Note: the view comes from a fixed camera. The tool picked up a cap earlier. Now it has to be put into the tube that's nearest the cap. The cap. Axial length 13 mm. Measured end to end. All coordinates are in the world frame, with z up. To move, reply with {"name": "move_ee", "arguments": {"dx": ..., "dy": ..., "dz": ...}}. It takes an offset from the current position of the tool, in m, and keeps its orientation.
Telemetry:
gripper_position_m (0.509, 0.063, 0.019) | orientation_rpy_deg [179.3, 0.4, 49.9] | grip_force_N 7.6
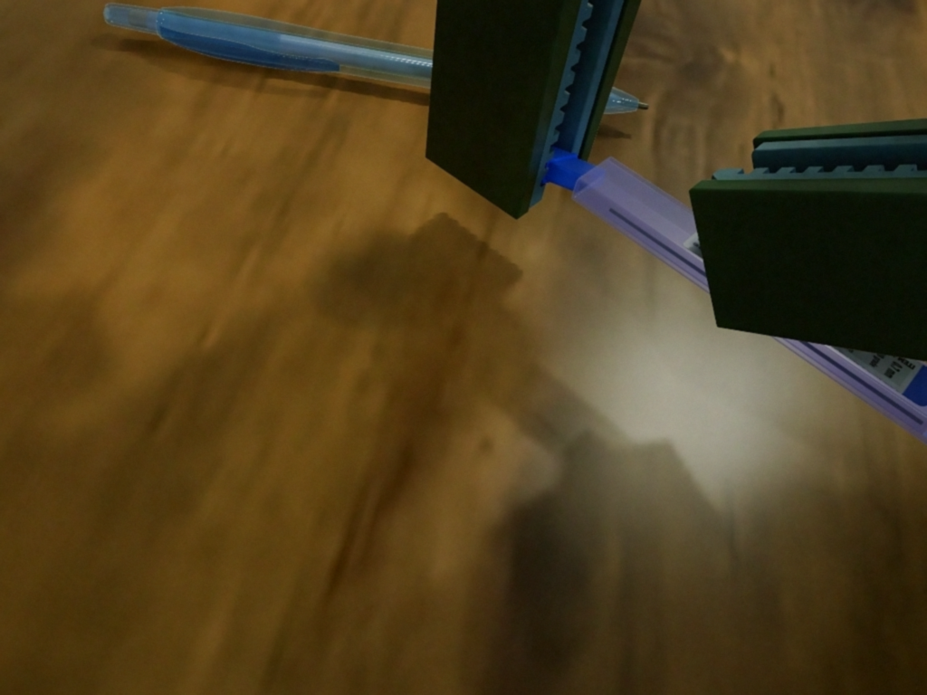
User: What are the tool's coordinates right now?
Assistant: (0.509, 0.063, 0.019)
